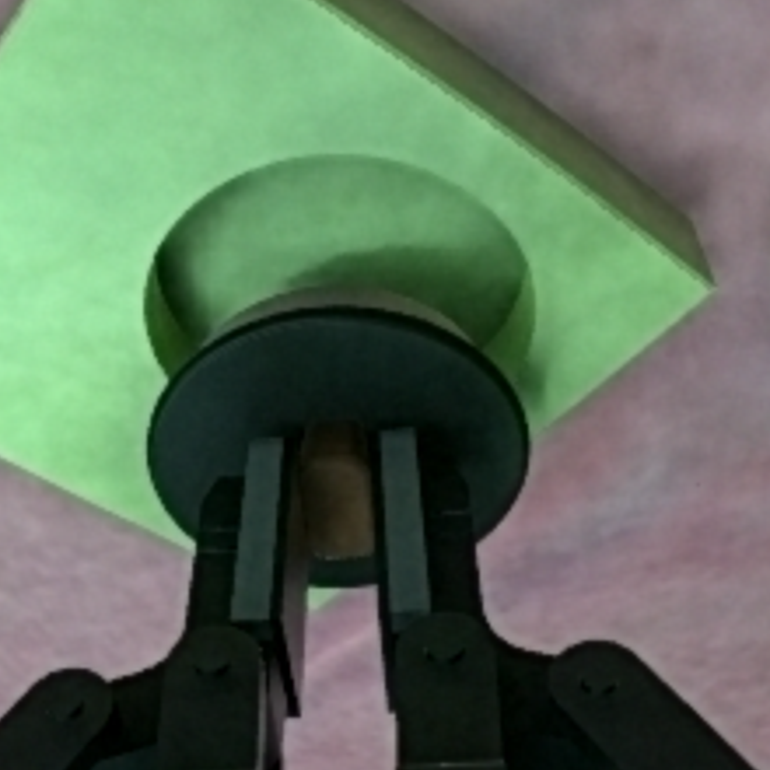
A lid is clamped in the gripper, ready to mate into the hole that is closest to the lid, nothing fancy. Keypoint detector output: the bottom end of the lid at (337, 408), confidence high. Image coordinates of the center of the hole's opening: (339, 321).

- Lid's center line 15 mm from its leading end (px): (338, 473)
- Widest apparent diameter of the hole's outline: 393 px
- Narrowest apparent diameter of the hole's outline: 302 px
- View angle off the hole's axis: 39.7°
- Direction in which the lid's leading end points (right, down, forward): [0.04, -0.68, 0.73]
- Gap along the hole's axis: 0.26 cm
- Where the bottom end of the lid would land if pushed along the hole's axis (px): (337, 397)
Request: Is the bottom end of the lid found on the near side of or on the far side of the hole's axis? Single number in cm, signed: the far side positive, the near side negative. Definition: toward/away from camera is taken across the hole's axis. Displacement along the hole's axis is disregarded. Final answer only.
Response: 1.64
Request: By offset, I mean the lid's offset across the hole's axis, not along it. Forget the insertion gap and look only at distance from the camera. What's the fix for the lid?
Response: Move it toward the camera.
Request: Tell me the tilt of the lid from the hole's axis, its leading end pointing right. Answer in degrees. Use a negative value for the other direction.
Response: -1.1
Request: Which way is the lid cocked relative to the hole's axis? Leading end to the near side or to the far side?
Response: Far side
